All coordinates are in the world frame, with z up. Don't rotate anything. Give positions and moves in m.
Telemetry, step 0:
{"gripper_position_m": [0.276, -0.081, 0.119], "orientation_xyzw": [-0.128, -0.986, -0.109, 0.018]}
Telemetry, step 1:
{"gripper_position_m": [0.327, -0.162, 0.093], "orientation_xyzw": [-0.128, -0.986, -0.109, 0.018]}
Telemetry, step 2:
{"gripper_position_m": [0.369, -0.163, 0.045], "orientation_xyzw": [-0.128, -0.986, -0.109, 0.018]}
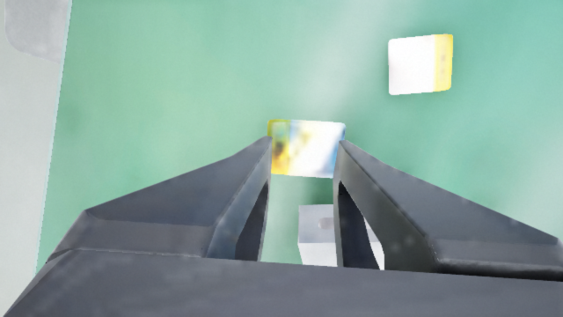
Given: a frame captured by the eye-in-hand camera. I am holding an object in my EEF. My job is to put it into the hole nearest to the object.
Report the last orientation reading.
[-0.128, -0.986, -0.109, 0.018]
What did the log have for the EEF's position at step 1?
[0.327, -0.162, 0.093]
